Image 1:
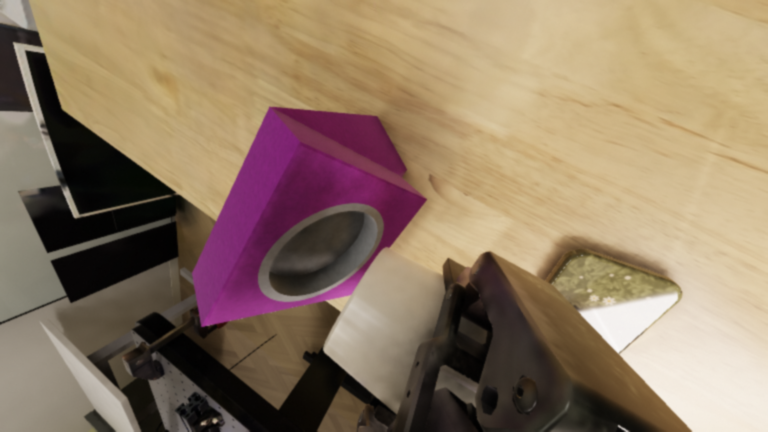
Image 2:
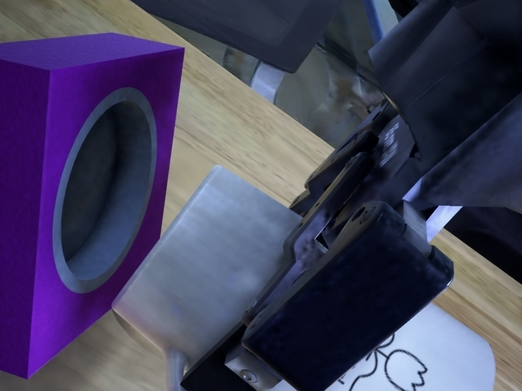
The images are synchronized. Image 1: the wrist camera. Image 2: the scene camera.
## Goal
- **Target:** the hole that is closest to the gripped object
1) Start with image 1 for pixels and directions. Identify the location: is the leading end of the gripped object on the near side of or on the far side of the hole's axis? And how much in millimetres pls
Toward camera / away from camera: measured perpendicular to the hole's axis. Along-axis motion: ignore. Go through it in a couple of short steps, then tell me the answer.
Image 1: leading end at (356, 294), hole at (330, 256)
Image 2: leading end at (163, 233), hole at (111, 191)
Let g be the gap along the axis, d the offset away from image 1's camera, and s the offset to the right in image 1
s ≈ 1.1 mm
In image 1 it looks 28.4 mm out along the axis: 0.85 g + 0.53 d = 28.4
In image 2 it looks 10.6 mm across the axis (down is positive): 0.95 d + 0.3 s = 10.6
Solving: g = 26.7 mm, d = 10.8 mm
Answer: 10.8 mm to the far side
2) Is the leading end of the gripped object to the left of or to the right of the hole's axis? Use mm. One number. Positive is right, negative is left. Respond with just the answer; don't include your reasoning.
1.1
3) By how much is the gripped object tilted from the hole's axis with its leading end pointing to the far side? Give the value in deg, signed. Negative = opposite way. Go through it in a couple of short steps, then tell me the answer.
If it were straight, the gripped object would be seen about 69° from end-on
It's seen about 86° from end-on
Its rear end leans 86 - 69 = 17° to the far side, so its leading end points to the near side
Answer: -17
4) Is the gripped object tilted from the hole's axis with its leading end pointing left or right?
Left
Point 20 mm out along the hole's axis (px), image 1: (345, 280)
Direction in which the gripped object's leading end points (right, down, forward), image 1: [-0.86, -0.50, 0.14]
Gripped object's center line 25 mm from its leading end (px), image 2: (215, 271)
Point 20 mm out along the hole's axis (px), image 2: (157, 203)
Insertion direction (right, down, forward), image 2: [-0.94, -0.24, 0.22]
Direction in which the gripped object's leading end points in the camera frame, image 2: [-0.80, -0.60, -0.07]
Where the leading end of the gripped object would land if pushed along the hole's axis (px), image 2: (101, 216)
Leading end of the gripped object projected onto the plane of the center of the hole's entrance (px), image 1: (336, 262)
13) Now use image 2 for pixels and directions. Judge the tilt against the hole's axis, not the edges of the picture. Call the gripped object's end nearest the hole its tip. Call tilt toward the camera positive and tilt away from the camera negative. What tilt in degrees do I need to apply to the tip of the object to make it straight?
-19°
